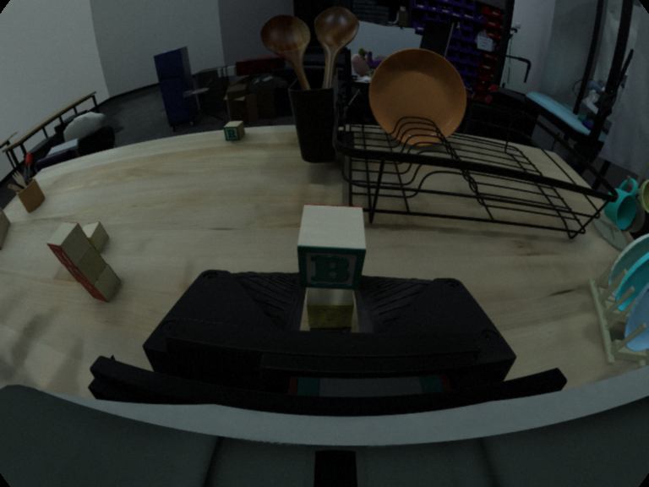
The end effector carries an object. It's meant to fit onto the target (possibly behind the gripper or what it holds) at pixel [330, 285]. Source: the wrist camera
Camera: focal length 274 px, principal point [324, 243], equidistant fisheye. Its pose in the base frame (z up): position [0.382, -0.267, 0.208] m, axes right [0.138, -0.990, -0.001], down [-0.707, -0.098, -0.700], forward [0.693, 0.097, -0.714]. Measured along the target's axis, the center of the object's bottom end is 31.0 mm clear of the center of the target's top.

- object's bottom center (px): [330, 265]
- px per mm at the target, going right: 1.6
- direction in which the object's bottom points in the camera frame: [-0.02, 0.71, 0.71]
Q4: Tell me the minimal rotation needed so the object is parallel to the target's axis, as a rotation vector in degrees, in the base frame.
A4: [-1, -1, 0]
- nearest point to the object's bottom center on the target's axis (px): [330, 252]
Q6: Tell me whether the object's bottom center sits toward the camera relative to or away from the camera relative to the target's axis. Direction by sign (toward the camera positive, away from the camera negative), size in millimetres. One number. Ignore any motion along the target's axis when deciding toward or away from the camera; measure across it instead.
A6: 9
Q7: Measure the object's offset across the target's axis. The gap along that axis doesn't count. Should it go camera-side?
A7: No.
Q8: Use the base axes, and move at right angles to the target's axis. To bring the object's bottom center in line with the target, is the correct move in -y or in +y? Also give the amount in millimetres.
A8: +y, 1 mm
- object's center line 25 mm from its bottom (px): [332, 231]
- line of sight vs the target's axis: 36°
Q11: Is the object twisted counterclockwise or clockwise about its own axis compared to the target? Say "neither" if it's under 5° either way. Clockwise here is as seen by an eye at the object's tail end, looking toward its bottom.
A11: neither
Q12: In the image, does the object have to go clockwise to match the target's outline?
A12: No.
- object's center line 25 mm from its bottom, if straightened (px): [330, 231]
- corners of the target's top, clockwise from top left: [307, 267], [351, 267], [354, 305], [306, 305]
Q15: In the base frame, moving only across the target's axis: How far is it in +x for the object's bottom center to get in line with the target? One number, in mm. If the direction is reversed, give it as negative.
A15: 9
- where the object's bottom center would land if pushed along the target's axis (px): [329, 297]
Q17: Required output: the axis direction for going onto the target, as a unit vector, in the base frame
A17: [0.00, 0.00, -1.00]
